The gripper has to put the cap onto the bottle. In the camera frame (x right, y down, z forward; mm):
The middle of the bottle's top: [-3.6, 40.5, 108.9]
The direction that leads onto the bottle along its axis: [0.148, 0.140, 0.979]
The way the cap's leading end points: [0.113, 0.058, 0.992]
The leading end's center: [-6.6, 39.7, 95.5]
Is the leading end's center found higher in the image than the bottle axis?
no

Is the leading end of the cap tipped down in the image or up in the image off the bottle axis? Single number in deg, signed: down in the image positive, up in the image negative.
-5

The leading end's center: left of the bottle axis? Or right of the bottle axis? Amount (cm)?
0.11 cm left

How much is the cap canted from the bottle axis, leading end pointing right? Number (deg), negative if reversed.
-2
